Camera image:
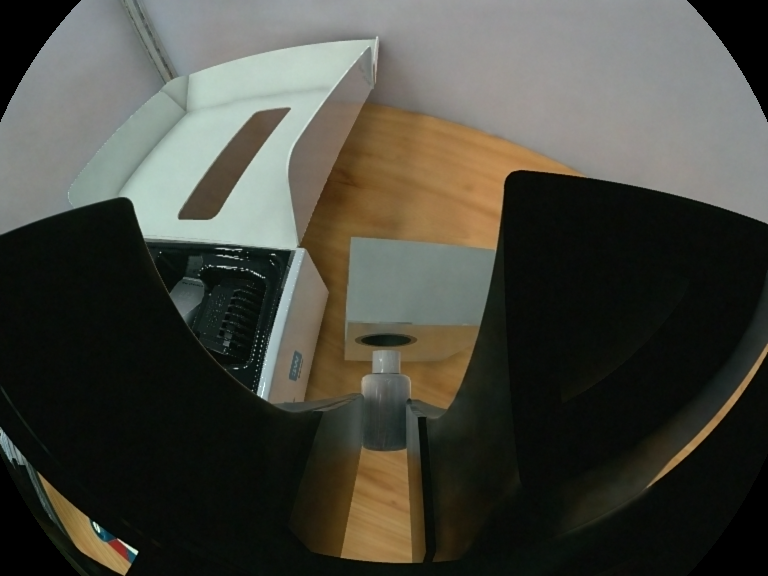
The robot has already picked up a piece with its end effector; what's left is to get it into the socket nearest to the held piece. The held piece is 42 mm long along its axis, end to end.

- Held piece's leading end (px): (386, 351)
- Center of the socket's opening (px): (386, 341)
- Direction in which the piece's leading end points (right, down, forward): [0.01, -0.94, 0.34]
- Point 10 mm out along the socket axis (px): (386, 363)
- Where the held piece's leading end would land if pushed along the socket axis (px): (386, 338)
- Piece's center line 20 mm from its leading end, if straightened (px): (386, 398)
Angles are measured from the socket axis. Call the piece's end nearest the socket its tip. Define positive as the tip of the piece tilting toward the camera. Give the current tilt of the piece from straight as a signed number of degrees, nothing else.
3.7
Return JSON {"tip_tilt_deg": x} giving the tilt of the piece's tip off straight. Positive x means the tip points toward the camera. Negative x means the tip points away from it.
{"tip_tilt_deg": 3.7}
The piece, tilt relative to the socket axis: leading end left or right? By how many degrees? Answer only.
0.8° right
